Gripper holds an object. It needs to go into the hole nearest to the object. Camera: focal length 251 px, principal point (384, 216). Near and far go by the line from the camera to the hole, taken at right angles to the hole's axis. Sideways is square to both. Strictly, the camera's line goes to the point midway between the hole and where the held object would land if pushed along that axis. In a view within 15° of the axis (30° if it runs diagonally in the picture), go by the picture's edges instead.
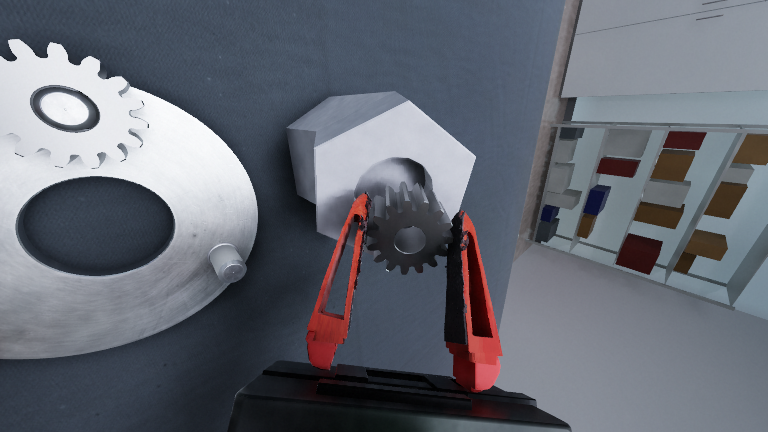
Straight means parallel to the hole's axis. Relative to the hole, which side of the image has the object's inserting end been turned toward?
Right
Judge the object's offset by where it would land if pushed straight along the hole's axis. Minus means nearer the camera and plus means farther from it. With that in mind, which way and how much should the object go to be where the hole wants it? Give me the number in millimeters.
-12.7 mm
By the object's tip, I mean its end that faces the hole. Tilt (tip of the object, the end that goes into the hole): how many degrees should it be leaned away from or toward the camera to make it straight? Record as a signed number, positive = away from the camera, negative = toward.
-10°
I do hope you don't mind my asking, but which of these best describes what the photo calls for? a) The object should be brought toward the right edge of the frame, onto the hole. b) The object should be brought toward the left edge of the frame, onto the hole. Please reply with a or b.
b
